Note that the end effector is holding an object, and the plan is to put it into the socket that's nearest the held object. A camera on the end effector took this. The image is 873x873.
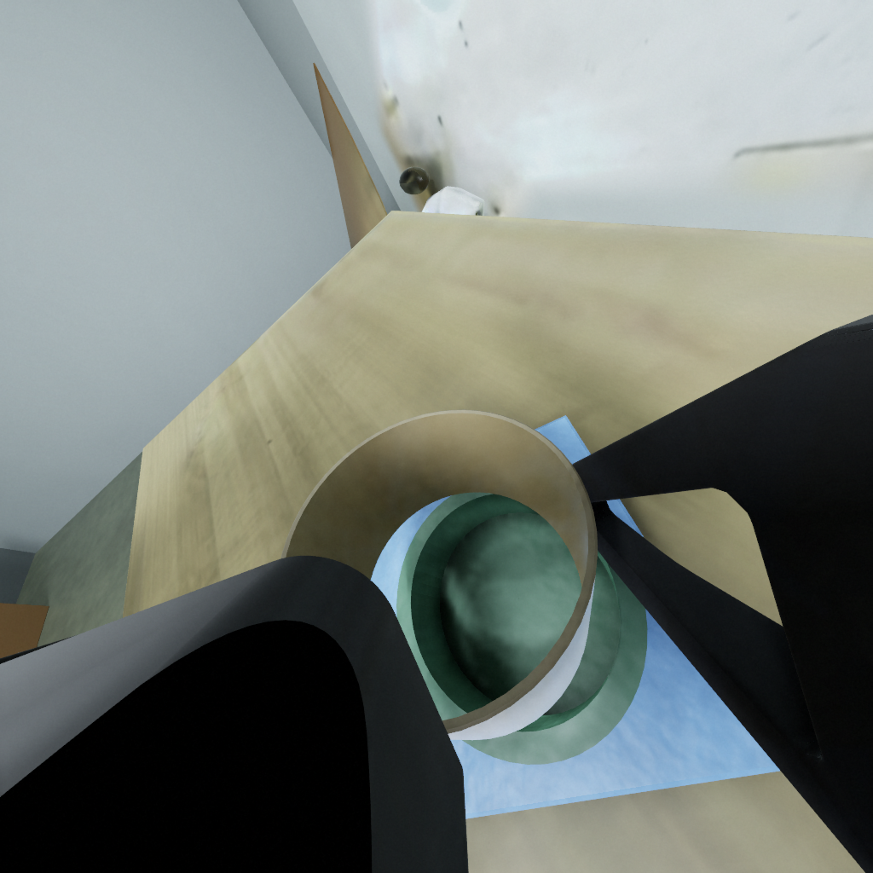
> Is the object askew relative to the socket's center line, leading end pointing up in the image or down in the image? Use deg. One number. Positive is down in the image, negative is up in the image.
+13

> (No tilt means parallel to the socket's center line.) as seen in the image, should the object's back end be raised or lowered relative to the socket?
it should be lowered.

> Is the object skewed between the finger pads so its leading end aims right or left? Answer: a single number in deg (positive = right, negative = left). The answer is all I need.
-1

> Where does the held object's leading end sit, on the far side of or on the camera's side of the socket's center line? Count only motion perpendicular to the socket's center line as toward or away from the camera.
Far side

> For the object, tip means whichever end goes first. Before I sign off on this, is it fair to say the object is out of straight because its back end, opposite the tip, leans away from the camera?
No

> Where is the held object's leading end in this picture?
(465, 584)

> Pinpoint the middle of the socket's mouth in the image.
(500, 591)

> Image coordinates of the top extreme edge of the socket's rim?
(523, 494)

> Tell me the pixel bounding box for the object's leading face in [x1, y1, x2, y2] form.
[362, 489, 588, 739]

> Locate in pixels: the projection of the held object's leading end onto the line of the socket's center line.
(485, 585)
